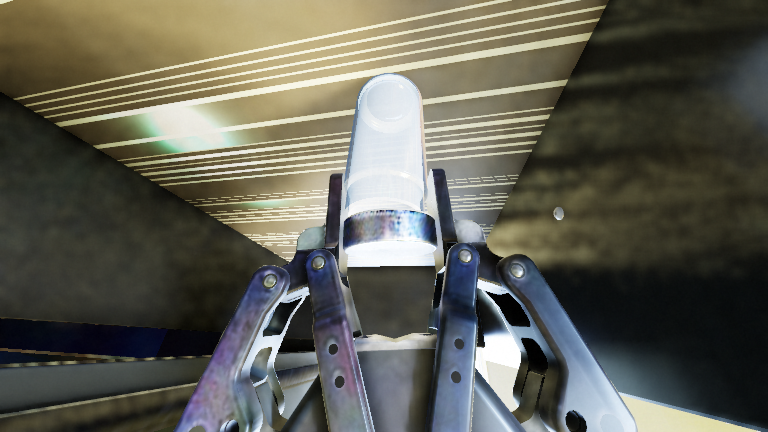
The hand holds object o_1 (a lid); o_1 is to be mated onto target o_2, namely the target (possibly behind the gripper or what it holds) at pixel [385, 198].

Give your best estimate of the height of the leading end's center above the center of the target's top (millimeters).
12.7 mm

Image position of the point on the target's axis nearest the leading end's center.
(384, 221)

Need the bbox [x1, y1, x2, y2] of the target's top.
[343, 172, 426, 218]

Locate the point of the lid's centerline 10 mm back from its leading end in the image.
(389, 243)

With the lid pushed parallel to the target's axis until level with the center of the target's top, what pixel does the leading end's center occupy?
(389, 202)

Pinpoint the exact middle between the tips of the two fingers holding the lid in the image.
(387, 178)

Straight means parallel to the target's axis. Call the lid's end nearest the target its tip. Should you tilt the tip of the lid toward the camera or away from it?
away

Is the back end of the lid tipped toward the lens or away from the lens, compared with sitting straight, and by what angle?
Away from the lens, 10°

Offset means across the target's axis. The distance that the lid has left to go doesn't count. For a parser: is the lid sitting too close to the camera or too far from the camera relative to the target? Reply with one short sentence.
It is too far from the camera.

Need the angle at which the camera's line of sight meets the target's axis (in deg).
57 degrees

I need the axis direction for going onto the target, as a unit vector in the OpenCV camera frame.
[0.04, -0.87, 0.49]

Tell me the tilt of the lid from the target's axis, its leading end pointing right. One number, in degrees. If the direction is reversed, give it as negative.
-4

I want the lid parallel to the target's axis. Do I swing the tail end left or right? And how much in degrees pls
left, 4 degrees

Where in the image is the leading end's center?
(389, 223)

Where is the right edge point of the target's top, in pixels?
(426, 200)
